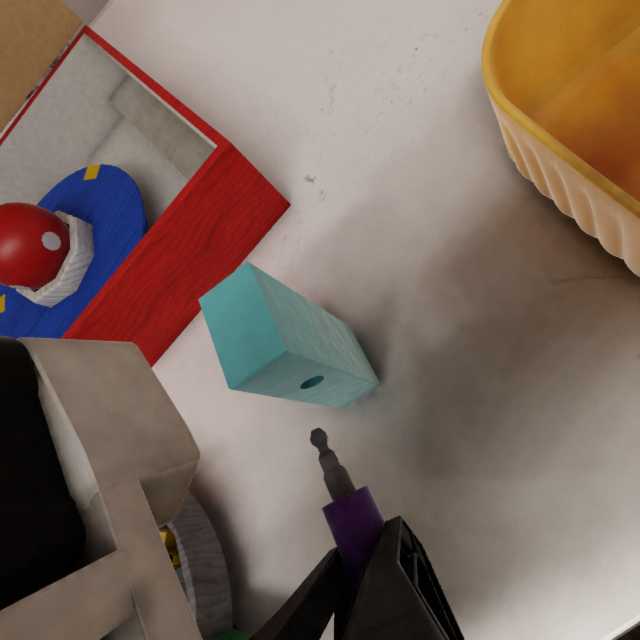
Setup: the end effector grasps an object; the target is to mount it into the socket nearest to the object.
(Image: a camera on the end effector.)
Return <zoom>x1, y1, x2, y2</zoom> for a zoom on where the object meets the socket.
<zoom>220, 340, 390, 510</zoom>
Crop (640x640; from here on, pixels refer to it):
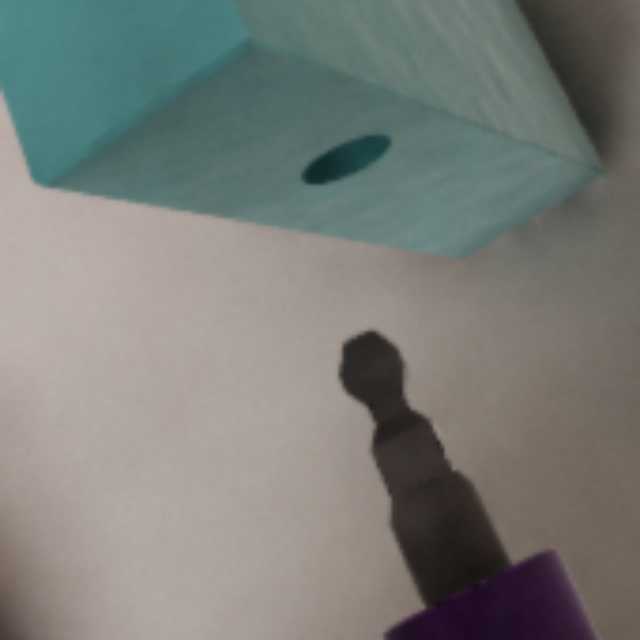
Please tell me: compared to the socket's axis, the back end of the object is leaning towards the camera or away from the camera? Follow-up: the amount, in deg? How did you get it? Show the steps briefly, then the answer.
If it were straight, the object would be seen about 77° from end-on
It's seen about 80° from end-on
Its back end leans 80 - 77 = 3° away from the camera, so its leading end points towards the camera
=> Away, 3 degrees
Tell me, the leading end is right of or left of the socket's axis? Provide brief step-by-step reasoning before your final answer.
Leading end at x=359, y=336, socket at x=346, y=159
Gap along the axis ≈ 20.2 mm
Pushed straight in, it lands at x=283, y=159
Its miss has a component of 58.0 px left
Scale that way ≈ 9.36 px/mm
Offset = 58.0 / 9.36 = 6.2 mm
=> Left
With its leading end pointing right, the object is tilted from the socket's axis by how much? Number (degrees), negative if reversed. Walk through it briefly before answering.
Leading end at x=359, y=336
20 mm back along its center line: x=446, y=534
If it were straight, that would be at x=443, y=534
The difference has a component of 1.7 px right
At about 10.78 px/mm, that's 1.7 / 10.78 = 0.2 mm
Its back end leans asin(0.2 / 20) = 1° that way, so its leading end points left
=> -1
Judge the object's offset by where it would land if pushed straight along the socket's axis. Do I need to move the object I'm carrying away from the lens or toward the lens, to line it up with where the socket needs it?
I need to move it away from the lens.
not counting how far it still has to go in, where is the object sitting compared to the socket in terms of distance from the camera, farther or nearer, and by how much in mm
nearer, 8.4 mm
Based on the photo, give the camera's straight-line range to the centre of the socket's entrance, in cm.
17.1 cm
